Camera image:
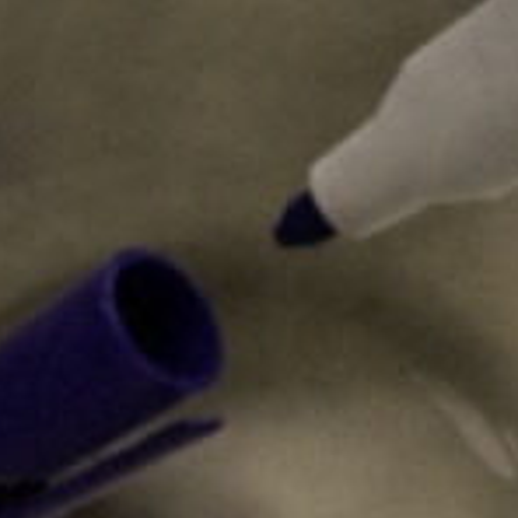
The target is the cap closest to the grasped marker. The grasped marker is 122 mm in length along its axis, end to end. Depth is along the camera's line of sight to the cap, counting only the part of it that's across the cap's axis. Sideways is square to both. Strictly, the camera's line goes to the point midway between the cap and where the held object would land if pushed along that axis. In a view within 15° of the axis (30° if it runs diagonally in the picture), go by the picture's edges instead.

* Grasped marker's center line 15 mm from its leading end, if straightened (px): (416, 149)

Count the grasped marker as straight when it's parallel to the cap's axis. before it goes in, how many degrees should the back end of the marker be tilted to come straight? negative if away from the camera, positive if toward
-6.0°

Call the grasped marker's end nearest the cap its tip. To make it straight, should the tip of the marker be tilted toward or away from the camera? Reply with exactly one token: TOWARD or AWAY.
TOWARD
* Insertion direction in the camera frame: [-0.78, 0.46, 0.43]
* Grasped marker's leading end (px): (277, 240)

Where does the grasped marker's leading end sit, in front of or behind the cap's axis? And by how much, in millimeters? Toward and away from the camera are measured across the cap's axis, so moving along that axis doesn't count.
4 mm in front
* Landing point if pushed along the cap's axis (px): (143, 328)

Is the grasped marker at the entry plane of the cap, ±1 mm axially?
No
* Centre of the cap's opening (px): (167, 318)
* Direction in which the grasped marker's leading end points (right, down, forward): [-0.74, 0.42, 0.52]
